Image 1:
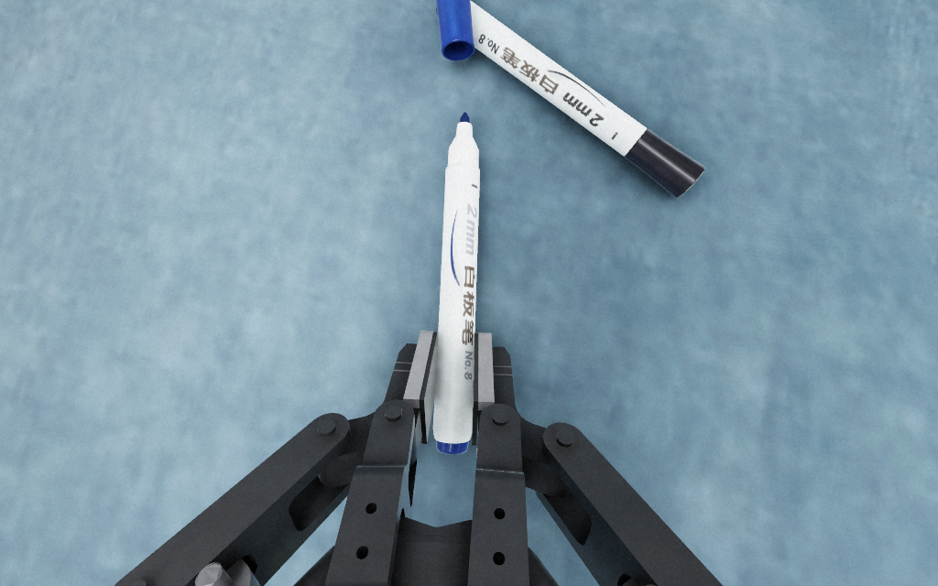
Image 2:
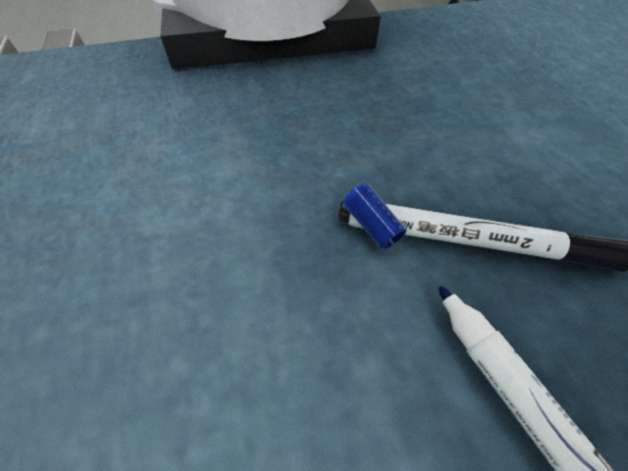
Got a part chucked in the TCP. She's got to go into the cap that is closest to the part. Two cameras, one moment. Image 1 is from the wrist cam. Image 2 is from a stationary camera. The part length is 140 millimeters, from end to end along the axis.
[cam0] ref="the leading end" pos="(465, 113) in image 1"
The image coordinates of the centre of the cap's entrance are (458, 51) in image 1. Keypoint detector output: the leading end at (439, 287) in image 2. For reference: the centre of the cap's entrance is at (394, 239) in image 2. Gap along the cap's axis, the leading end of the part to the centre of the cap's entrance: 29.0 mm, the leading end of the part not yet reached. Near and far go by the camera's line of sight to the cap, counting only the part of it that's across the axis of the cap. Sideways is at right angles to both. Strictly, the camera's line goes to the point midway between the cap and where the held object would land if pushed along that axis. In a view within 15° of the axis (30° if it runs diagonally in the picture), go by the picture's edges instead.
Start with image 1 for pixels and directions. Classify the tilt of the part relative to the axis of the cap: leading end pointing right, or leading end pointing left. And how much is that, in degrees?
8° right
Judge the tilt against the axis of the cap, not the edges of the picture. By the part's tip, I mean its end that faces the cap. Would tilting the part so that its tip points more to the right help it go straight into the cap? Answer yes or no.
no
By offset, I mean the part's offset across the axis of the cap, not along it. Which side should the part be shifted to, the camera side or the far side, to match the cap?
The far side, 3 mm.
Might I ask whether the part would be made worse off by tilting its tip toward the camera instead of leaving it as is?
No
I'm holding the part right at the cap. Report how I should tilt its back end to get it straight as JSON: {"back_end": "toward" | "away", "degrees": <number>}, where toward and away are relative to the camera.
{"back_end": "away", "degrees": 8}
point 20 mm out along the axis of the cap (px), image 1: (463, 96)
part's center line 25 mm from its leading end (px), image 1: (463, 167)
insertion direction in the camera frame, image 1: [-0.10, -0.99, 0.00]
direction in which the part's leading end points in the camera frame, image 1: [0.03, -0.99, 0.13]
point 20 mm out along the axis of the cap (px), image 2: (423, 273)
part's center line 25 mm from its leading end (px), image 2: (480, 338)
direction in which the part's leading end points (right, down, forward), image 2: [-0.44, -0.74, 0.51]
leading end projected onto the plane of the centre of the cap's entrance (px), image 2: (396, 236)
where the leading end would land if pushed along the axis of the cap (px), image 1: (458, 46)
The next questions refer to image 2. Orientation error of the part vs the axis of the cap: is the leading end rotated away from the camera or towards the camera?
away
